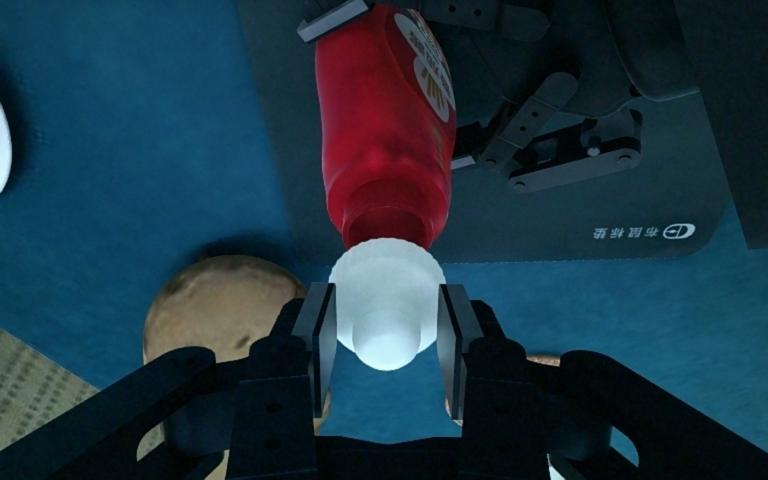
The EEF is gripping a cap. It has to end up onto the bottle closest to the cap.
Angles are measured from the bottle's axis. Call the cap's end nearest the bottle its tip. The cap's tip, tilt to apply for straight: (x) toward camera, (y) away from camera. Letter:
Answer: x
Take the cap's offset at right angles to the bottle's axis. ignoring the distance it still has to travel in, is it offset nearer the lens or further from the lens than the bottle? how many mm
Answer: further from the lens, 12.3 mm
